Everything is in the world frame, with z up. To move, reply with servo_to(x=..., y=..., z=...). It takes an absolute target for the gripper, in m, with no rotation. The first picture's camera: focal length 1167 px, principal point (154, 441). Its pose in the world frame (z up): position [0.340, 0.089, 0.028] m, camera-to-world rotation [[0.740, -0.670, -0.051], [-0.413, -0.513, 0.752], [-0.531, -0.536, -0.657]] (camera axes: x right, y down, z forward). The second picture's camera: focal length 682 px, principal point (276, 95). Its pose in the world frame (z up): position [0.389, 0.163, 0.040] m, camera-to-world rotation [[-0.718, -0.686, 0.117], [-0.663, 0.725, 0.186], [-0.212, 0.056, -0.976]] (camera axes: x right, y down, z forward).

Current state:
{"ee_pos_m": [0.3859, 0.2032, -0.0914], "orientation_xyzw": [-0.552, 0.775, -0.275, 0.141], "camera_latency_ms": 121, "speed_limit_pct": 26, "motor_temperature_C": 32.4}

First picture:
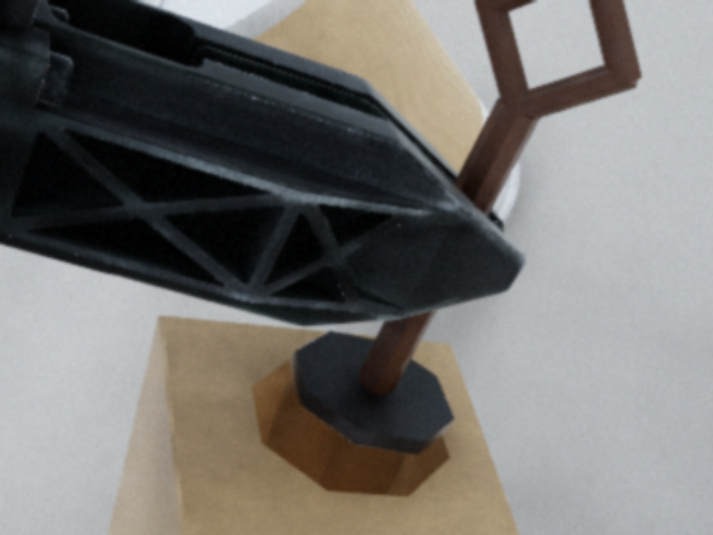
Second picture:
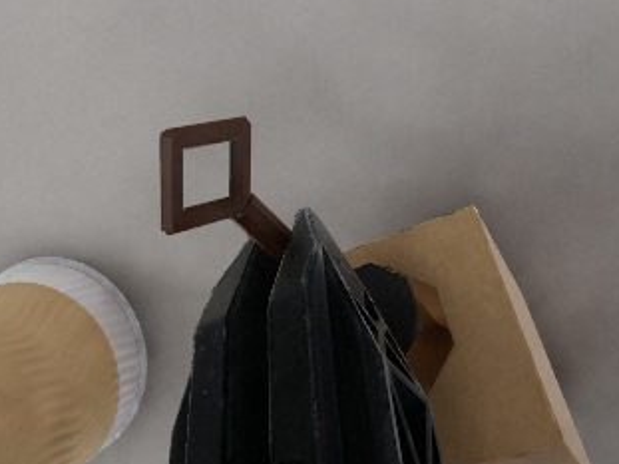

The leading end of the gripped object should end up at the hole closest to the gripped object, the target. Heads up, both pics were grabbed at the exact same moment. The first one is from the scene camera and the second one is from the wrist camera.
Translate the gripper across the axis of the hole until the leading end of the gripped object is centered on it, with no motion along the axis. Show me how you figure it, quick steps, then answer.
Now at [0.3859, 0.2032, -0.0914]
Move by [-0.0017, -0.0005, 0.0013]
x: 0.3859 - 0.0017 = 0.3842
y: 0.2032 - 0.0005 = 0.2027
z: -0.0914 + 0.0013 = -0.0901
Answer: servo_to(x=0.3842, y=0.2027, z=-0.0901)
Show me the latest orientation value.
[-0.552, 0.775, -0.275, 0.141]
